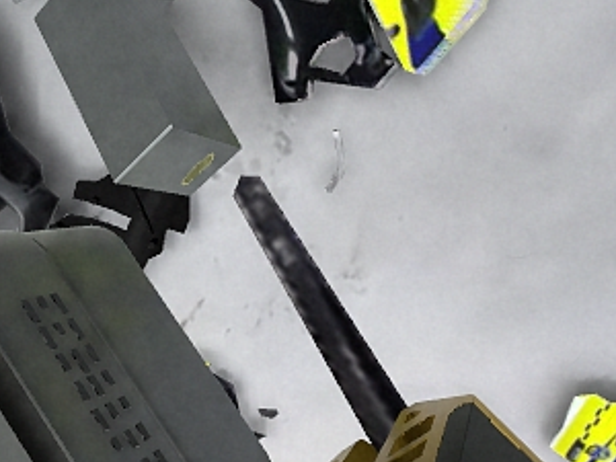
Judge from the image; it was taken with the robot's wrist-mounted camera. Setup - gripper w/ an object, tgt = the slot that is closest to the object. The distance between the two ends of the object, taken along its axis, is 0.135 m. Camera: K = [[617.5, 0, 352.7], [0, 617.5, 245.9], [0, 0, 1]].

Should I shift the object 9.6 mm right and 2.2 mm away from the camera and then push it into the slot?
Not yet. That move goes the wrong way. Shift the object 9.6 mm left and 2.2 mm away from the camera. Then slide it straight in.
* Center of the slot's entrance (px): (198, 169)
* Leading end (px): (239, 177)
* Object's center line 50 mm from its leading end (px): (326, 318)
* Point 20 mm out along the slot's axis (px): (227, 222)
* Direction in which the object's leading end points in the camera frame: [-0.52, -0.81, 0.28]
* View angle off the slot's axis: 60°
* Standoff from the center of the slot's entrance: 9.9 mm
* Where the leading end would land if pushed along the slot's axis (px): (224, 151)
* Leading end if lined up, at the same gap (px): (212, 195)
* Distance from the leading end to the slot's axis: 9.9 mm
